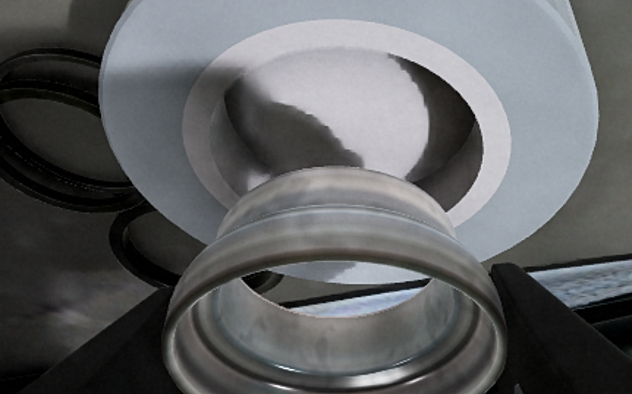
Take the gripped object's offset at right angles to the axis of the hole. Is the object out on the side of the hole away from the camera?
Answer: Yes
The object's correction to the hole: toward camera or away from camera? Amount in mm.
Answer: Toward camera, 5.3 mm.
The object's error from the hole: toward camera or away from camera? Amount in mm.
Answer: Away from camera, 5.3 mm.
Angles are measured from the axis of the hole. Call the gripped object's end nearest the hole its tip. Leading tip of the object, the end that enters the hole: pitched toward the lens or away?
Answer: Away
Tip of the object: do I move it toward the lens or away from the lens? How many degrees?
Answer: Toward the lens, 5.7°
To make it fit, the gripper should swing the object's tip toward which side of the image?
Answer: Right
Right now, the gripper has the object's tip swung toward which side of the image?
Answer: Left
